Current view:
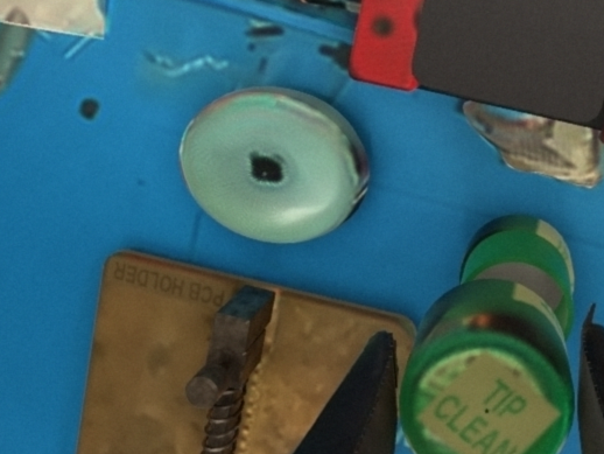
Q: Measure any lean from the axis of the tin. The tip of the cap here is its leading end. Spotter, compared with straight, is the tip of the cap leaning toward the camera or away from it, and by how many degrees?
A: Away from the camera, 6°
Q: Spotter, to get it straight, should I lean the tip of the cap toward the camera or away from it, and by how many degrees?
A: Toward the camera, 6°
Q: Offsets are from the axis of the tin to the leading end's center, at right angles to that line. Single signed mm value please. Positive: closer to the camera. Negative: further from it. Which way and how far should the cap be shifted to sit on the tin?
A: 1
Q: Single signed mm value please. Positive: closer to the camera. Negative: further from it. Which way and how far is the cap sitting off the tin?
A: -1
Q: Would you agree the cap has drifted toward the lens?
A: No
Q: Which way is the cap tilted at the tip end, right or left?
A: Left
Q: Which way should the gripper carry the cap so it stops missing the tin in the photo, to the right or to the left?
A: It should carry it to the right.
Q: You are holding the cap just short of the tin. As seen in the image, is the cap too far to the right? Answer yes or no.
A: No
